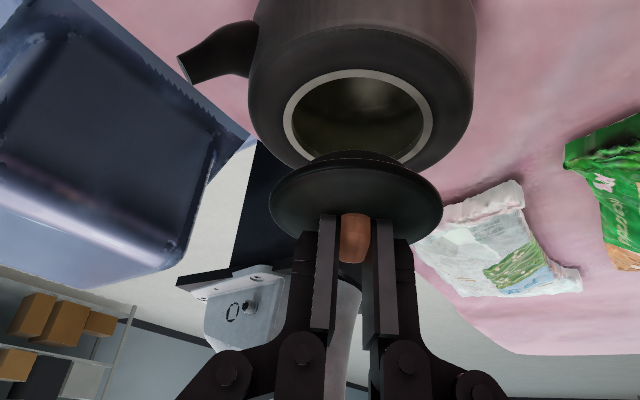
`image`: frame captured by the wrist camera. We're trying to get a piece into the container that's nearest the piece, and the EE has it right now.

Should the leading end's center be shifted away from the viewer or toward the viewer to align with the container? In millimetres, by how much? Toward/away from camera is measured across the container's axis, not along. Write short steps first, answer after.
Leading end at (355, 185), container at (356, 129)
Gap along the axis ≈ 24.9 mm
Pushed straight in, it lands at (357, 134)
Its miss has a component of 4.7 px away from the viewer
Scale that way ≈ 1.71 px/mm
Offset = 4.7 / 1.71 = 2.7 mm
Answer: 2.7 mm toward
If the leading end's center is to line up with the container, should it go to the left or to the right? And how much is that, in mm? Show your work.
Leading end at (355, 185), container at (356, 129)
Gap along the axis ≈ 24.9 mm
Pushed straight in, it lands at (357, 134)
Its miss has a component of 1.5 px to the right
Scale that way ≈ 2.52 px/mm
Offset = 1.5 / 2.52 = 0.6 mm
Answer: 0.6 mm left
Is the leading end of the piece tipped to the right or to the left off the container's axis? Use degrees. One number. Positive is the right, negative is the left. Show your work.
Leading end at (355, 185)
20 mm back along its center line: (353, 234)
If it were straight, that would be at (352, 234)
The difference has a component of 0.3 px to the right
At about 2.96 px/mm, that's 0.3 / 2.96 = 0.1 mm
Its tail end leans asin(0.1 / 20) = 0° that way
Answer: 0
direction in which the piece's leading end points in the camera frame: [0.08, -0.85, 0.53]
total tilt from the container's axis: 0 degrees
